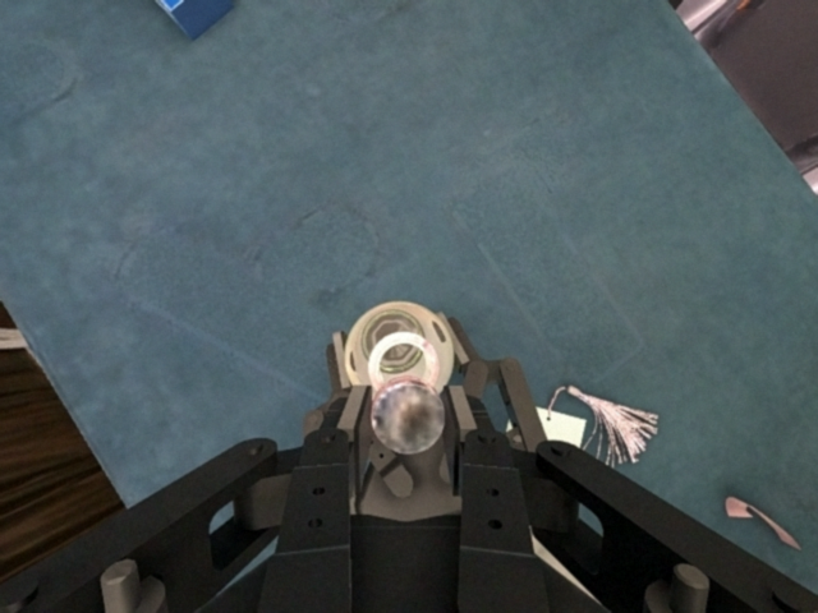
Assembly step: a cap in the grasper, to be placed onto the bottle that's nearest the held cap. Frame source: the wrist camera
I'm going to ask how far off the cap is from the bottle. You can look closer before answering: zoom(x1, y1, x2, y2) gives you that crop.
zoom(370, 300, 600, 530)
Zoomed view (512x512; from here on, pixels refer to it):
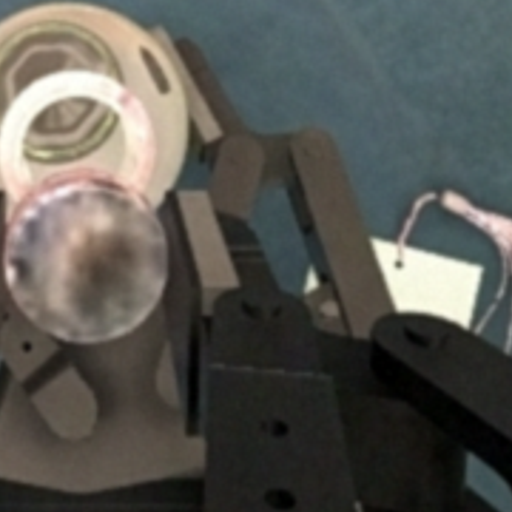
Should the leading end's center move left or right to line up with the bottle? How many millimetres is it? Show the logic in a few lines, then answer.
Leading end at (84, 248), bottle at (78, 153)
Gap along the axis ≈ 10.6 mm
Pushed straight on, it lands at (84, 238)
Its miss has a component of 6.5 px right
Scale that way ≈ 5.31 px/mm
Offset = 6.5 / 5.31 = 1.2 mm
Answer: 1.2 mm left
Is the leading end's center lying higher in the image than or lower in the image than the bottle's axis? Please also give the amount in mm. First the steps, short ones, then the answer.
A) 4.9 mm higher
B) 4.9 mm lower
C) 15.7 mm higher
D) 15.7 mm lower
Leading end at (84, 248), bottle at (78, 153)
Gap along the axis ≈ 10.6 mm
Pushed straight on, it lands at (84, 238)
Its miss has a component of 84.1 px down in the image
Scale that way ≈ 5.37 px/mm
Offset = 84.1 / 5.37 = 15.7 mm
Answer: D
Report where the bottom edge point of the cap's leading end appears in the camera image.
(84, 329)
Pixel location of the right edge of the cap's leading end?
(164, 248)
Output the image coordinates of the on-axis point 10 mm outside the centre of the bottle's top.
(77, 158)
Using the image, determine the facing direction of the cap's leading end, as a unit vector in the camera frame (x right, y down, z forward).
[0.01, 0.00, 1.00]
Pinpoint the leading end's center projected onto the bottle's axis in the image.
(77, 158)
